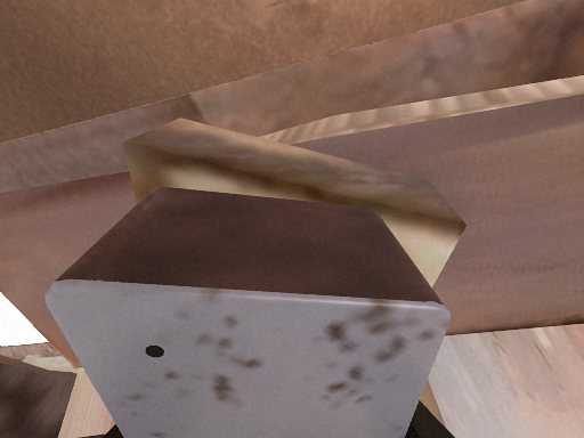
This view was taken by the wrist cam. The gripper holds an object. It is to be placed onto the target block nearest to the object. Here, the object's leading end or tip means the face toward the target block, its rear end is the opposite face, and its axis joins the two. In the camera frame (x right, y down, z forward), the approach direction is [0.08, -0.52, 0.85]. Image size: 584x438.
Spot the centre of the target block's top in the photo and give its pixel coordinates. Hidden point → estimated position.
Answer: (277, 333)
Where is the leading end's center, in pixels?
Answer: (274, 350)
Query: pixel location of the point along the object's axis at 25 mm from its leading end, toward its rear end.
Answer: (273, 428)
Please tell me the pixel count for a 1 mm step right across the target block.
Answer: 2.5
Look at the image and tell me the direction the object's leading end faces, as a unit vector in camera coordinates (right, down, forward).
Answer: [-0.05, -0.47, 0.88]
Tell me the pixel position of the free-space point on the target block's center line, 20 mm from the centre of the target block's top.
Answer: (270, 384)
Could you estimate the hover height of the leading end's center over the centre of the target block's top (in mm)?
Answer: 10.0 mm
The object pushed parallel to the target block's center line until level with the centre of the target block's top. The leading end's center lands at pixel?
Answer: (277, 326)
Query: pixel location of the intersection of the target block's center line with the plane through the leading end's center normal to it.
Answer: (274, 357)
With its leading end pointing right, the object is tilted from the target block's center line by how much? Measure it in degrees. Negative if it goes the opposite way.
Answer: -7
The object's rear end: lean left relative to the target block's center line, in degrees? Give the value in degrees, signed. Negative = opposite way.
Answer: -7
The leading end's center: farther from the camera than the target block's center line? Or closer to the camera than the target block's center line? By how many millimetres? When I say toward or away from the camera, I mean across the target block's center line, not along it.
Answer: Closer, 4.4 mm
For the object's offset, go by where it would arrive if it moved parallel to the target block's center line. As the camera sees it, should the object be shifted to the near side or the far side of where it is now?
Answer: the far side
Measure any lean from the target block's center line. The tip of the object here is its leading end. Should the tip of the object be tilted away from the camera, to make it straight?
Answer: No
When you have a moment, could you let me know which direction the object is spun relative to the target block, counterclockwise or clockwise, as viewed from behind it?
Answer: Counterclockwise
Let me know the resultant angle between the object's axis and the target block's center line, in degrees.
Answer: 8°
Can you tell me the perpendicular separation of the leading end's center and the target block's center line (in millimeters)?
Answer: 4.4 mm
